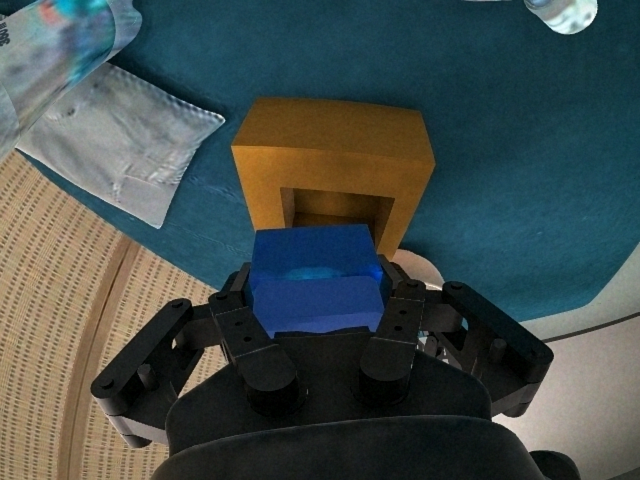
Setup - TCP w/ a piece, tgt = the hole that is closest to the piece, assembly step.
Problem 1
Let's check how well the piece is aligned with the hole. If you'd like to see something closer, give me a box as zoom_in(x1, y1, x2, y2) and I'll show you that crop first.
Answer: zoom_in(200, 110, 470, 380)
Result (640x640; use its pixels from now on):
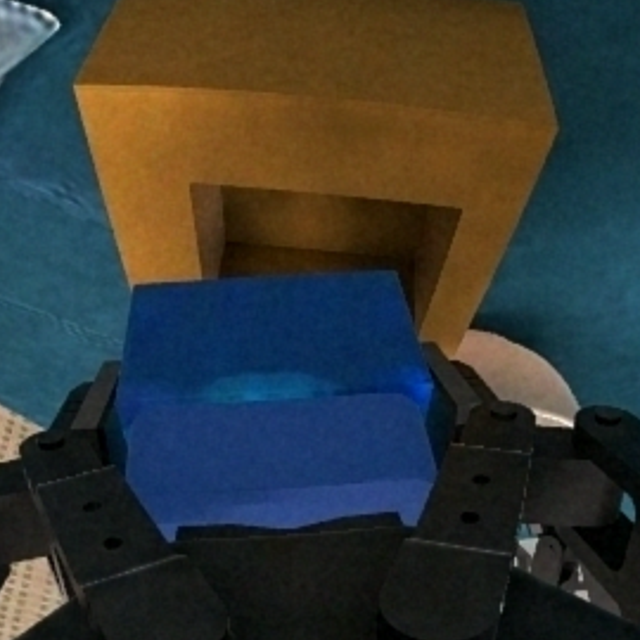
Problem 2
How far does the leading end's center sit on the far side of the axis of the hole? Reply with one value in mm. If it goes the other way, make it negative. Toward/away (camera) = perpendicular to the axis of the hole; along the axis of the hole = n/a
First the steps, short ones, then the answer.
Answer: Leading end at (269, 372), hole at (318, 275)
Gap along the axis ≈ 28.5 mm
Pushed straight in, it lands at (280, 283)
Its miss has a component of 12.5 px away from the camera
Scale that way ≈ 2.03 px/mm
Offset = 12.5 / 2.03 = 6.2 mm
Answer: 6.2
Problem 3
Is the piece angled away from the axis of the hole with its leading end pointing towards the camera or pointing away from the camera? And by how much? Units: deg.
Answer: away, 19°
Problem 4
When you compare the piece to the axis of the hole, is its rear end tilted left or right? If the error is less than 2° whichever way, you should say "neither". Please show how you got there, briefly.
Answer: Leading end at (269, 372)
30 mm back along its center line: (276, 463)
If it were straight, that would be at (255, 481)
The difference has a component of 19.3 px right
At about 4.21 px/mm, that's 19.3 / 4.21 = 4.6 mm
Its rear end leans asin(4.6 / 30) = 9° that way, so its leading end points left
Answer: right
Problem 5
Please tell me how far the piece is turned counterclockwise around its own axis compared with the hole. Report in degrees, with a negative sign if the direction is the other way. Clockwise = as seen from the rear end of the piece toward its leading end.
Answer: 2
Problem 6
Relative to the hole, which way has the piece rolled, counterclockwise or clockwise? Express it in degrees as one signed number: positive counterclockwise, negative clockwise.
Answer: 2
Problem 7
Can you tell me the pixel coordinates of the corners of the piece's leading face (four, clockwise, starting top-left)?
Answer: (132, 283), (397, 269), (376, 439), (167, 452)
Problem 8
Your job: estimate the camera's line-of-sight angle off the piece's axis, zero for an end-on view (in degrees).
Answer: 45°
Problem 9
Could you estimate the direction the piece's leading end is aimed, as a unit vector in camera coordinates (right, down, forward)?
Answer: [-0.07, -0.64, 0.77]
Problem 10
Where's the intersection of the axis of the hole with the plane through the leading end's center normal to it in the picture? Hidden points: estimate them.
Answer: (310, 366)
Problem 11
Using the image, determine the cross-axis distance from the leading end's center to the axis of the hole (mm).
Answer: 12.0 mm
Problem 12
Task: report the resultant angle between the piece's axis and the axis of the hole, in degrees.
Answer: 21°
